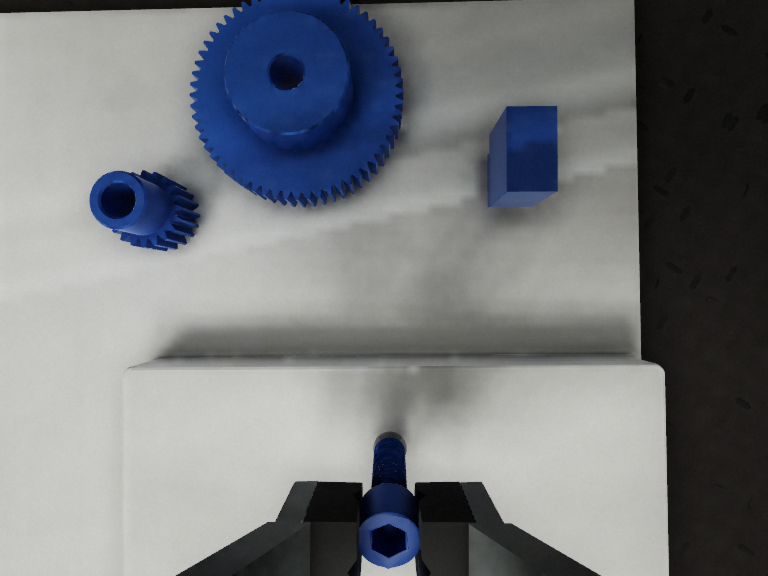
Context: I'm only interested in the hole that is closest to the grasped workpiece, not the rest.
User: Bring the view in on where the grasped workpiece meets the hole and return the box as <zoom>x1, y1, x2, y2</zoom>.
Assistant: <zoom>310, 400, 450, 540</zoom>
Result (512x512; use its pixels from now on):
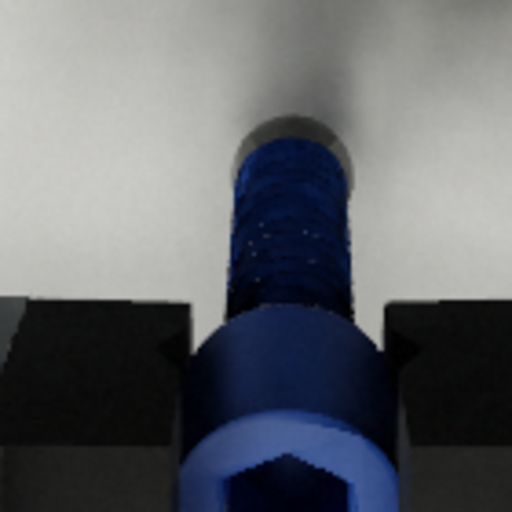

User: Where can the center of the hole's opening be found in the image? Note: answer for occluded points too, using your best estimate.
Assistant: x=292, y=177

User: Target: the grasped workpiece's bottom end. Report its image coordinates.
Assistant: x=290, y=183

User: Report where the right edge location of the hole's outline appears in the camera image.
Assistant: x=353, y=178

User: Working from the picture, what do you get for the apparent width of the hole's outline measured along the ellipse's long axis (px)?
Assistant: 121 px

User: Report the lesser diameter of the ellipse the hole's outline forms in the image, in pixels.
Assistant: 118 px

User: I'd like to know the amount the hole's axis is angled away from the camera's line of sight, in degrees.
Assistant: 23°

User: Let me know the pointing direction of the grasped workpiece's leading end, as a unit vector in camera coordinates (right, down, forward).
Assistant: [0.02, -0.18, 0.98]

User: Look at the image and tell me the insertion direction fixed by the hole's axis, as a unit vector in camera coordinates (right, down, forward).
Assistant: [0.02, 0.01, 1.00]

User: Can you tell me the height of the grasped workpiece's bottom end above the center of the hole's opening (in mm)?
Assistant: 2.1 mm

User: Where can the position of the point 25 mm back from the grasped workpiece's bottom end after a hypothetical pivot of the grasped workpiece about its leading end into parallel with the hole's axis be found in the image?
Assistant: x=288, y=377

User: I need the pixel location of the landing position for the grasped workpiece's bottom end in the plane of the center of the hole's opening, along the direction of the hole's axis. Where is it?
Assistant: x=290, y=171

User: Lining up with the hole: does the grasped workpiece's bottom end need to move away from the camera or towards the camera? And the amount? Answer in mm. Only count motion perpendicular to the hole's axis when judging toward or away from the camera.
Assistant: away, 0.4 mm

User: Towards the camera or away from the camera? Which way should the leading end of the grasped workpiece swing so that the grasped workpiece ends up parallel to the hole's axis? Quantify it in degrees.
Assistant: away, 11°
